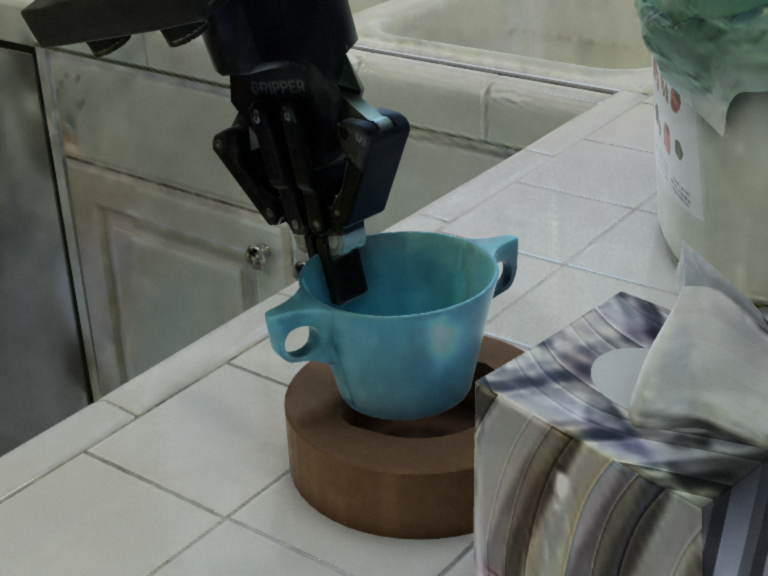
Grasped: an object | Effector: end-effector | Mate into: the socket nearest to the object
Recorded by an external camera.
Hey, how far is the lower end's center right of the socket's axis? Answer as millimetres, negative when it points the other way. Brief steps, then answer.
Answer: Lower end at (405,387), socket at (420,393)
Gap along the axis ≈ 3.0 mm
Pushed straight in, it lands at (405,392)
Its miss has a component of 15.3 px left
Scale that way ≈ 1.95 px/mm
Offset = 15.3 / 1.95 = 7.8 mm
Answer: -7.8

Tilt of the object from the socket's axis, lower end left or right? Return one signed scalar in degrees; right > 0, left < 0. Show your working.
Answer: Lower end at (405,387)
50 mm back along its center line: (400,300)
If it were straight, that would be at (402,300)
The difference has a component of 1.5 px left
At about 2.02 px/mm, that's 1.5 / 2.02 = 0.7 mm
Its top leans asin(0.7 / 50) = 1° that way, so its lower end points right
Answer: +1
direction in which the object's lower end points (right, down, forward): [0.05, 0.89, 0.44]
